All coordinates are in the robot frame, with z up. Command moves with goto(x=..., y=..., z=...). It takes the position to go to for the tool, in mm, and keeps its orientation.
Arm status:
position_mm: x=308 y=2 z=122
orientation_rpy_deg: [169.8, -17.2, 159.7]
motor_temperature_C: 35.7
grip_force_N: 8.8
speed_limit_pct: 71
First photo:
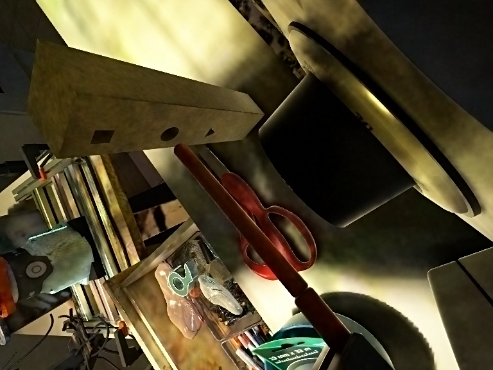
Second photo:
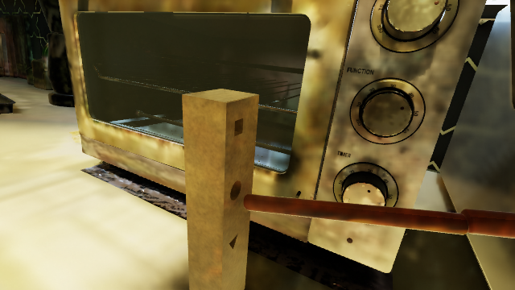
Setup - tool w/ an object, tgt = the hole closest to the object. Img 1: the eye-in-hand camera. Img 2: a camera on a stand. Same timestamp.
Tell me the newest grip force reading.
8.8 N
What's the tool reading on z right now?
122 mm
